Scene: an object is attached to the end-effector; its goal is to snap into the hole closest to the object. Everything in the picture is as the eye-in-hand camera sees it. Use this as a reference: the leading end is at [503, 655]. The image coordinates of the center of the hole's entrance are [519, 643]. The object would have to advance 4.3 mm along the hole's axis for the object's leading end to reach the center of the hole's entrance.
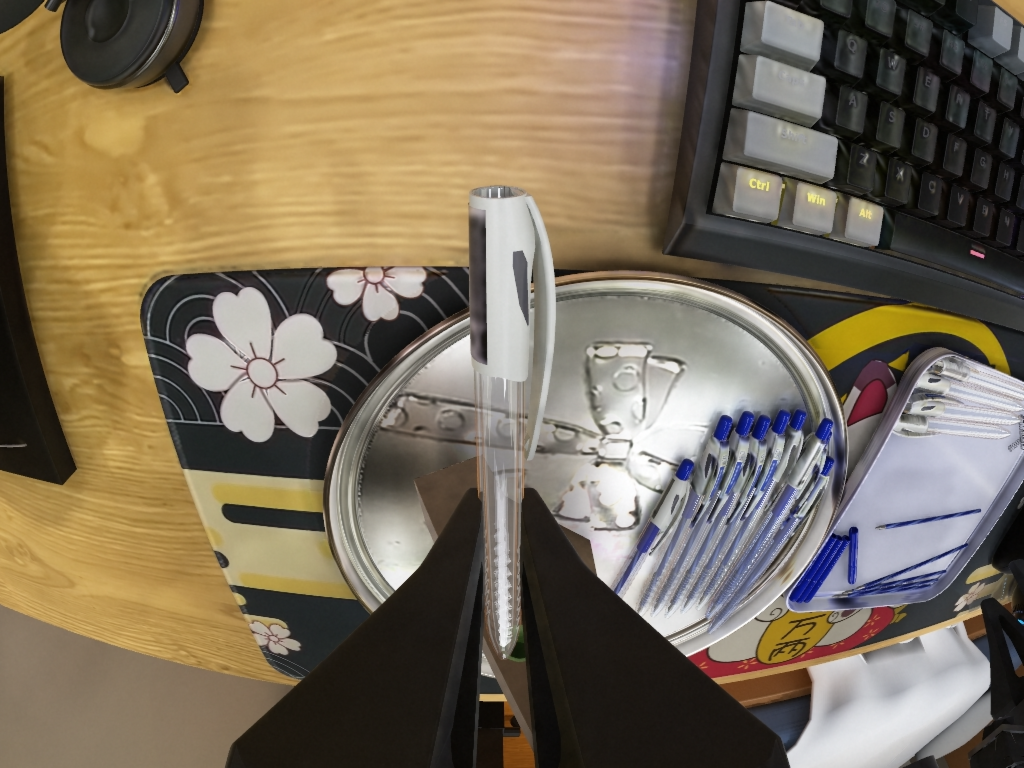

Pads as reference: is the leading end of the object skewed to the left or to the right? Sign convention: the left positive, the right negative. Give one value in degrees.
0
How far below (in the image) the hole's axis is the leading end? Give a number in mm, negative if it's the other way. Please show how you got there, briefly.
Leading end at [503, 655], hole at [519, 643]
Gap along the axis ≈ 4.3 mm
Pushed straight in, it lands at [504, 658]
Its miss has a component of 15.3 px toward the bottom of the picture
Scale that way ≈ 3.06 px/mm
Offset = 15.3 / 3.06 = 5.0 mm
Answer: 5.0
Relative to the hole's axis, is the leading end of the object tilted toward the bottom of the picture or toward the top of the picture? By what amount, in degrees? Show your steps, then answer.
Leading end at [503, 655]
50 mm back along its center line: [502, 556]
If it were straight, that would be at [500, 598]
The difference has a component of 43.6 px toward the top of the picture
At about 4.18 px/mm, that's 43.6 / 4.18 = 10.4 mm
Its back end leans asin(10.4 / 50) = 12° that way, so its leading end points toward the bottom of the picture
Answer: 12° down
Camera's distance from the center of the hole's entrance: 16.7 cm
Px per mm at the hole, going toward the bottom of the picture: 3.0
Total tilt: 12°
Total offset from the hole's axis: 6.8 mm
